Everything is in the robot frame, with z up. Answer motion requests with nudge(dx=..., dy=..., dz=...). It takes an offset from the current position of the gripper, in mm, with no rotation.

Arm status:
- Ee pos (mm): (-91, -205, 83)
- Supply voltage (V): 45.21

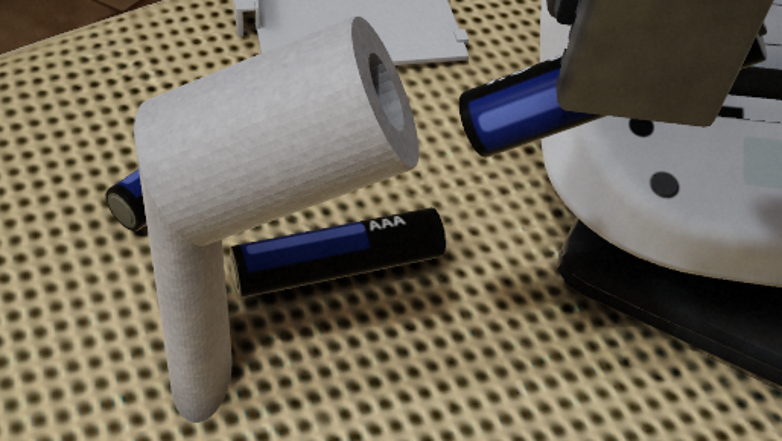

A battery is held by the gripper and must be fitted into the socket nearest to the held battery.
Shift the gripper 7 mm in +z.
nudge(dx=0, dy=0, dz=7)
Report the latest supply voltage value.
45.21 V
